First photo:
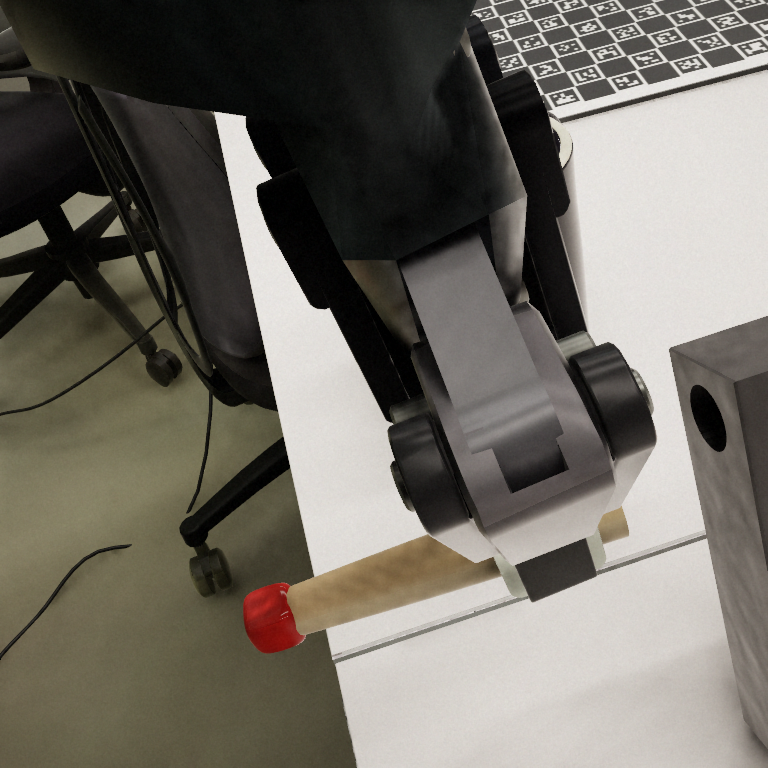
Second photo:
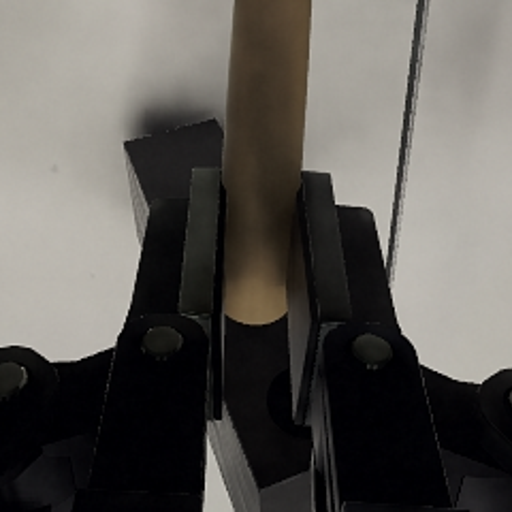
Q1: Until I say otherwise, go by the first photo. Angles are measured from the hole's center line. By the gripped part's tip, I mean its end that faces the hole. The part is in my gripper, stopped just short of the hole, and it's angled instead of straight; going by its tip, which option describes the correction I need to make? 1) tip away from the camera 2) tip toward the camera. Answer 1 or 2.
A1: 1

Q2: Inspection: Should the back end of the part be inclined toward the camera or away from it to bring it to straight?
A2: The back end should be inclined 6° toward the camera.

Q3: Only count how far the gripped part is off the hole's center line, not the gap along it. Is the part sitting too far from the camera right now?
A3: No

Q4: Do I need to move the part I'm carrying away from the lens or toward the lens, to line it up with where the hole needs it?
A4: I need to move it away from the lens.

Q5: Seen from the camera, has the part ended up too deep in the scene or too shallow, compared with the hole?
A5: Too shallow

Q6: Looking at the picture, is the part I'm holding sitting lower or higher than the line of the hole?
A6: lower

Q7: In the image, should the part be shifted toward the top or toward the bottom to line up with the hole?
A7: Toward the top
